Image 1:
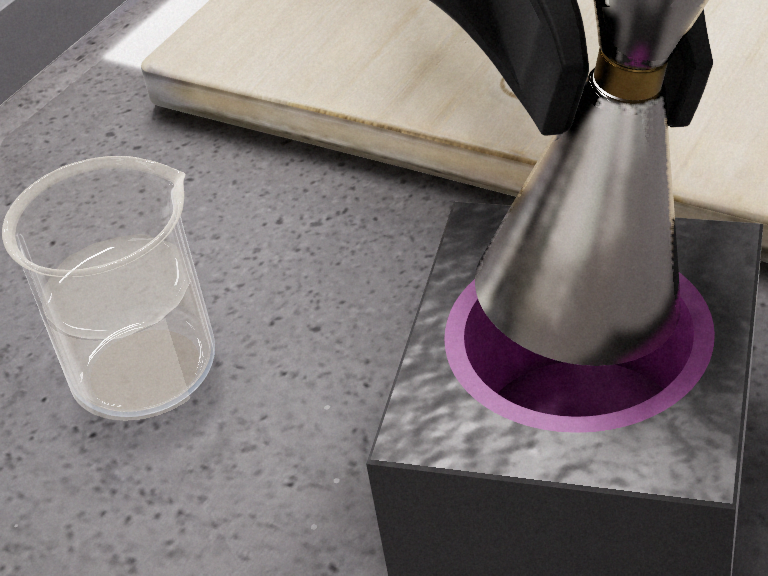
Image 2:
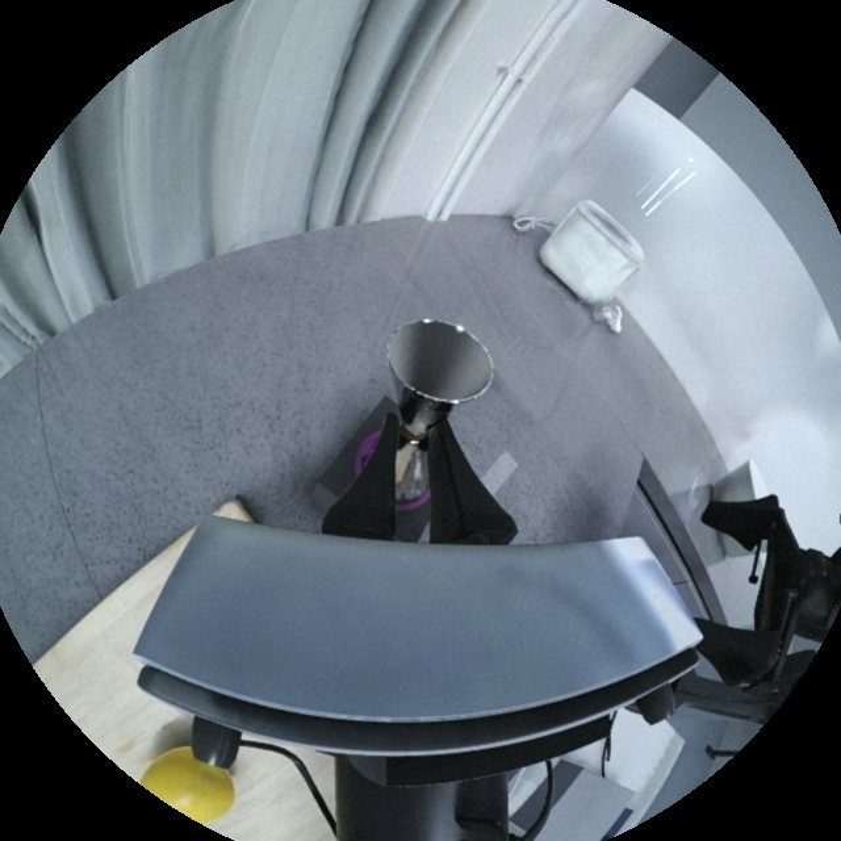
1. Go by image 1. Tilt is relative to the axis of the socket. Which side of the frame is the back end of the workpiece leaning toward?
Right
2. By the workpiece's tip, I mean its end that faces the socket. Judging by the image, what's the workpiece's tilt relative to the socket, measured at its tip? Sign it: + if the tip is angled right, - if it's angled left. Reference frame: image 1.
-11°
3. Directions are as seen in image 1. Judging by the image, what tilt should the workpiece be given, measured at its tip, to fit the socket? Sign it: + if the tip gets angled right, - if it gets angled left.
11°
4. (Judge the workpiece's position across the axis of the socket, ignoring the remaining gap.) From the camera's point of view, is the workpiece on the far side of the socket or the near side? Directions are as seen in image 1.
The far side
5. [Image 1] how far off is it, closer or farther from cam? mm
farther, 5.8 mm
